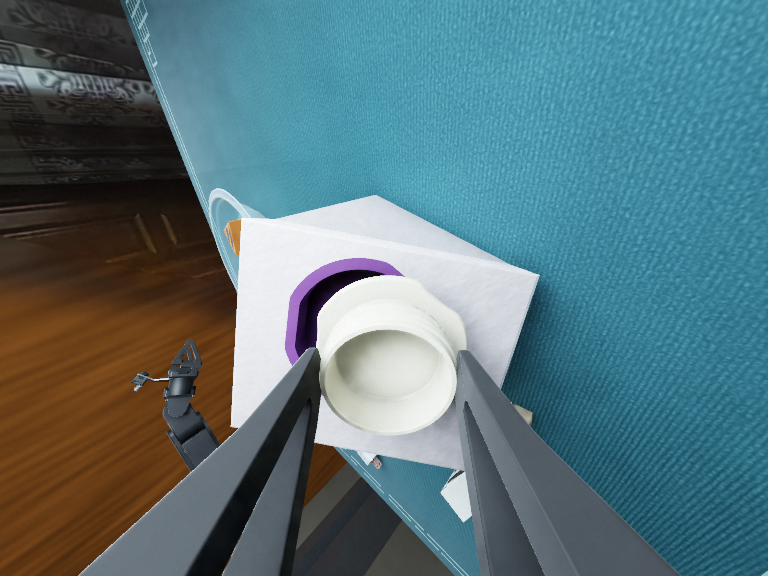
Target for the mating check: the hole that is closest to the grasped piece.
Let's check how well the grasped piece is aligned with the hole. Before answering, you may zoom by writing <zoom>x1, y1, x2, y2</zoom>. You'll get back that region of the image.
<zoom>160, 110, 540, 490</zoom>
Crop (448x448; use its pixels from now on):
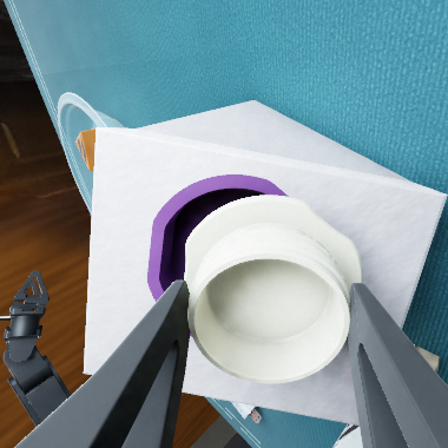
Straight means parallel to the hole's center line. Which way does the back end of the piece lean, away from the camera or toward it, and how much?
Away from the camera, 7 degrees.
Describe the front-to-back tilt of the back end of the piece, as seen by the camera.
Leaning away from the camera
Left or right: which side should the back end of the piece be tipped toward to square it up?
Left
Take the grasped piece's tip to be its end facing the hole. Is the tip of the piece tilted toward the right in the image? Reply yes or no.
no
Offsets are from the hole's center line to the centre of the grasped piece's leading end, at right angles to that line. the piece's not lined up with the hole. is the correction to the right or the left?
to the left
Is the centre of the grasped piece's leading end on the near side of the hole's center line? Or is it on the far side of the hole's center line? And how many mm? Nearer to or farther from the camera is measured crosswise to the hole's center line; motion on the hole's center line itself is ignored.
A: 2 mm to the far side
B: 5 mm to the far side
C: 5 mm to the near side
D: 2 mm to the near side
C
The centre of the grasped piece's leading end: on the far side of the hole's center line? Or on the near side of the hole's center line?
near side
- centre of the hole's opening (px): [237, 268]
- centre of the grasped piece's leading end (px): [269, 280]
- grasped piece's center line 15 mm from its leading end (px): [268, 307]
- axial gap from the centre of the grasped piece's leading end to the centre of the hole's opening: 16 mm
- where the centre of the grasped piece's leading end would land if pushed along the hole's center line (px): [270, 261]
